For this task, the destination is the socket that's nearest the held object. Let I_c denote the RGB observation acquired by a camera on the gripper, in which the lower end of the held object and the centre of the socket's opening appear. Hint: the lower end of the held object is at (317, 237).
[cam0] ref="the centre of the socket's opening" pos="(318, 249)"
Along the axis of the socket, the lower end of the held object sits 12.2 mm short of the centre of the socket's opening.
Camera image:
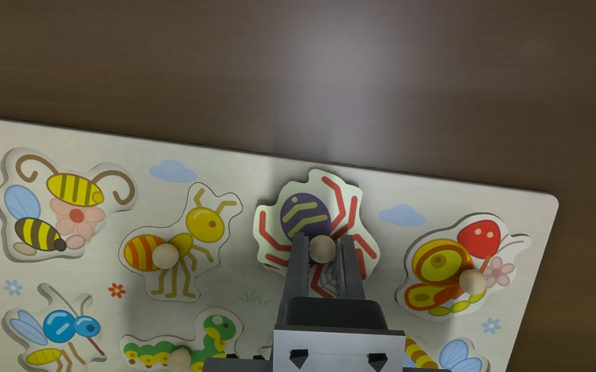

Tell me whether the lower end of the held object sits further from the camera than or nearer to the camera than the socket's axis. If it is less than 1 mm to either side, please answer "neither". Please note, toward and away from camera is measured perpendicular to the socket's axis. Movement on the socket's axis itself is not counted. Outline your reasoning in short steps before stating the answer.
Leading end at (317, 237), socket at (318, 249)
Gap along the axis ≈ 12.2 mm
Pushed straight in, it lands at (317, 228)
Its miss has a component of 20.9 px nearer to the camera
Scale that way ≈ 1.79 px/mm
Offset = 20.9 / 1.79 = 11.7 mm
Answer: Nearer
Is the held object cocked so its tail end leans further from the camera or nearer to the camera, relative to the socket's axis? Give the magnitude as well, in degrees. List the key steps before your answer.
Leading end at (317, 237)
10 mm back along its center line: (318, 240)
If it were straight, that would be at (318, 246)
The difference has a component of 5.4 px nearer to the camera
At about 2.02 px/mm, that's 5.4 / 2.02 = 2.7 mm
Its tail end leans asin(2.7 / 10) = 16° that way, so its leading end points further from the camera
Answer: 16° nearer
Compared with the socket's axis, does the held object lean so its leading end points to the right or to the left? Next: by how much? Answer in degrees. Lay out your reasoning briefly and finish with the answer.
Leading end at (317, 237)
10 mm back along its center line: (318, 240)
If it were straight, that would be at (318, 246)
The difference has a component of 0.6 px to the right
At about 2.18 px/mm, that's 0.6 / 2.18 = 0.3 mm
Its tail end leans asin(0.3 / 10) = 2° that way, so its leading end points to the left
Answer: 2° left
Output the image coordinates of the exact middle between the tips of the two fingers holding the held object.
(322, 247)
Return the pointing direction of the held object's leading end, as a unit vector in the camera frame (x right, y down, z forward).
[0.01, 0.01, 1.00]
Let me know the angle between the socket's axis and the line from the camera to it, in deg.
24
